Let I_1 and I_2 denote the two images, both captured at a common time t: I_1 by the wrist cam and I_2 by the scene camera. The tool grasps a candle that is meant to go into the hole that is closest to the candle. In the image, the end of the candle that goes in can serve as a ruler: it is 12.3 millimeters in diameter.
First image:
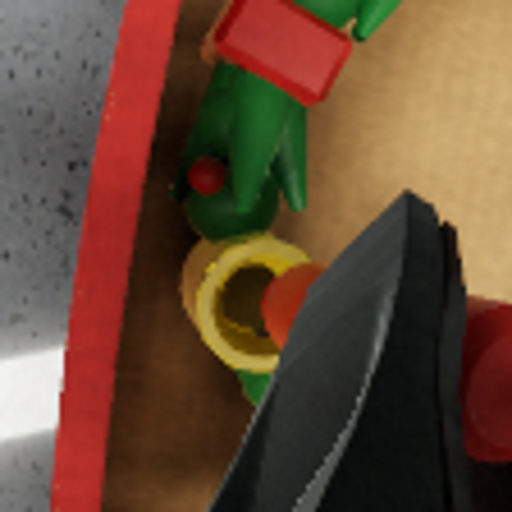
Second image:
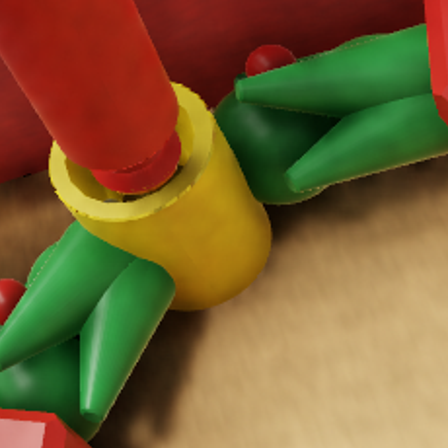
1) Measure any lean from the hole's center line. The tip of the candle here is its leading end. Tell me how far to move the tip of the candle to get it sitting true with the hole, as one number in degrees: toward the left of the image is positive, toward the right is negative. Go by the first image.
-3°
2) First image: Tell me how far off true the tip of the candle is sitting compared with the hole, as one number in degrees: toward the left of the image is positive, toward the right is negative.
3°
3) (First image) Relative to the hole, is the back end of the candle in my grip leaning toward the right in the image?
Yes
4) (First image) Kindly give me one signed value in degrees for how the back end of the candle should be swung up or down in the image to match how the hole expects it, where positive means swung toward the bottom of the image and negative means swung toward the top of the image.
+3°
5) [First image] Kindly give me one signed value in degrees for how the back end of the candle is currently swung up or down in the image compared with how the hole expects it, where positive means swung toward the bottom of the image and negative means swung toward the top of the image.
-3°
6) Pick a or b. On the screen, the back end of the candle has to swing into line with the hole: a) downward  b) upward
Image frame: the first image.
a
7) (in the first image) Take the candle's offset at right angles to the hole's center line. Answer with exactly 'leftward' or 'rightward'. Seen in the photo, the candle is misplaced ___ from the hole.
rightward
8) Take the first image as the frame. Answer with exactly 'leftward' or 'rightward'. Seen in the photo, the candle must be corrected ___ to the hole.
leftward
